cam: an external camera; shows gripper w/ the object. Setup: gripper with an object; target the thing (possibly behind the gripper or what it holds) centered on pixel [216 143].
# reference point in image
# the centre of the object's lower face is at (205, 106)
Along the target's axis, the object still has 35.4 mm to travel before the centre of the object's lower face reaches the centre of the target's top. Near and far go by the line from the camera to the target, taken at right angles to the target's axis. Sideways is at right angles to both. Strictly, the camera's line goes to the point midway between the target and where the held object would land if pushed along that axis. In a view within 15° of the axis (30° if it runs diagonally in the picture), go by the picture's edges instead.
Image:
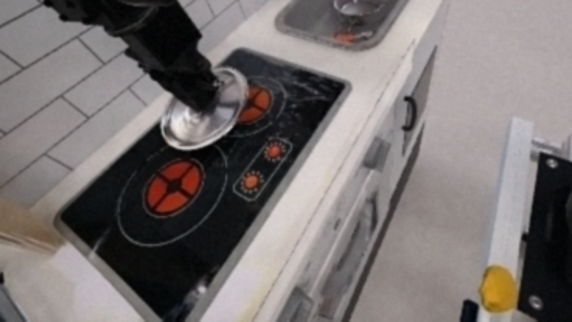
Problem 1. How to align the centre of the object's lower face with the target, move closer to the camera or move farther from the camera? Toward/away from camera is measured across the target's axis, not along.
Closer
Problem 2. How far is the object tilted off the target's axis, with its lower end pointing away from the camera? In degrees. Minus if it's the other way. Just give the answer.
0
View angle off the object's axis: 49°
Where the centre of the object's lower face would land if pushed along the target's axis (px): (220, 125)
